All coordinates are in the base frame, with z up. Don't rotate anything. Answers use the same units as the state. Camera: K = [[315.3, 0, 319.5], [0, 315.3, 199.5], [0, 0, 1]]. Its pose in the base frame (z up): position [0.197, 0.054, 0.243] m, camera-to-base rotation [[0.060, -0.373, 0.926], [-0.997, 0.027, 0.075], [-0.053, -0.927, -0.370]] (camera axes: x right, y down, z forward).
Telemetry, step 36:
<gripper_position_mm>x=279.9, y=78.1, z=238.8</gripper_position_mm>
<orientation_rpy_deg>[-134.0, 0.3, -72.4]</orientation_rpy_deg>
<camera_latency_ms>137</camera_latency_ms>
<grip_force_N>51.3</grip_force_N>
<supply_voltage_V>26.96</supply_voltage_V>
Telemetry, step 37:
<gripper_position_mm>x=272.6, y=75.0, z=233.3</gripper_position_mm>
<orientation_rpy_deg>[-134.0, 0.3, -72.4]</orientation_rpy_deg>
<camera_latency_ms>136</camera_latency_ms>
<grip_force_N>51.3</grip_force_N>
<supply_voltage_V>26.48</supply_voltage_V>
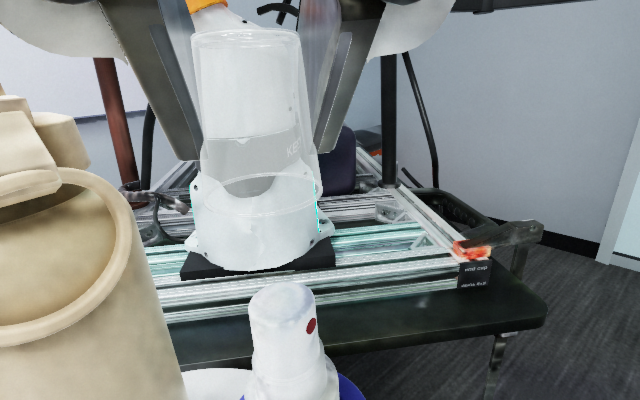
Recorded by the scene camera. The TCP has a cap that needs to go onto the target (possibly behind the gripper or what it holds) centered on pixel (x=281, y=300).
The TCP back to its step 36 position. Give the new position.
x=279.9, y=78.1, z=238.8

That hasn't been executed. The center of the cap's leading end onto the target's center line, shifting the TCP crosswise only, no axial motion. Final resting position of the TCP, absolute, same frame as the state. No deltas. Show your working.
Now at x=272.6, y=75.0, z=233.3
Move by x=-1.8, y=-1.5, z=0.0
x: 272.6 - 1.8 = 270.8
y: 75.0 - 1.5 = 73.5
z: 233.3 + 0.0 = 233.3
Answer: x=270.8, y=73.5, z=233.3
